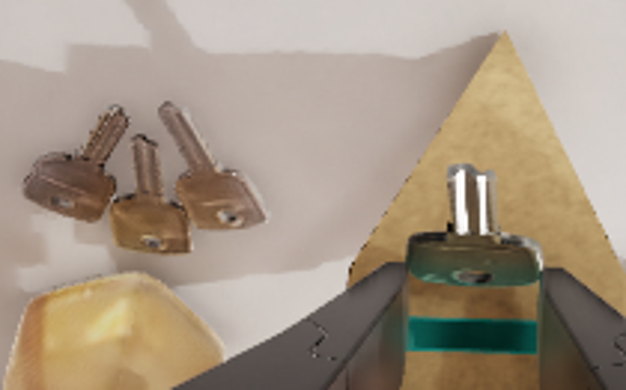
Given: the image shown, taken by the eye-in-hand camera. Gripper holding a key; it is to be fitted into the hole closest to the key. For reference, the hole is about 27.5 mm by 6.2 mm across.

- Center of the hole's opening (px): (481, 335)
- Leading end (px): (476, 282)
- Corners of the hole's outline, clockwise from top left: (408, 319), (556, 323), (555, 352), (405, 347)
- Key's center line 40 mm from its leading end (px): (468, 189)
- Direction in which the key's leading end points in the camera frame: [0.02, 0.31, 0.95]
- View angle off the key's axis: 20.1 deg
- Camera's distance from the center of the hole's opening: 23.4 cm
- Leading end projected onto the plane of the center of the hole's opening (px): (479, 326)

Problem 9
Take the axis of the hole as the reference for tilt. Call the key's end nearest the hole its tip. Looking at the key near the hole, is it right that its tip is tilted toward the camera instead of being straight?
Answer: No

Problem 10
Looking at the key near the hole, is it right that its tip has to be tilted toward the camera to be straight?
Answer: Yes

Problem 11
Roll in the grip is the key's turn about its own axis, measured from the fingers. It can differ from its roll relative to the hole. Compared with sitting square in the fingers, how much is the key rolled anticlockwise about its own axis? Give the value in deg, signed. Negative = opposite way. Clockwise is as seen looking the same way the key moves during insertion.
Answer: -1.6

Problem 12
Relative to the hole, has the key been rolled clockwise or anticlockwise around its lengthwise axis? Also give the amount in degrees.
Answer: 0.0 deg

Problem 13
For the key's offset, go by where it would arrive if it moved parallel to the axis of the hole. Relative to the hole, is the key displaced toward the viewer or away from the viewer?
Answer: Away from the viewer

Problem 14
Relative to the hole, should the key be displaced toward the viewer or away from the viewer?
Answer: Toward the viewer

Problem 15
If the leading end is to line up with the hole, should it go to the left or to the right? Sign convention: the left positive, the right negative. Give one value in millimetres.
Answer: -0.2
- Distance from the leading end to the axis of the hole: 2.1 mm
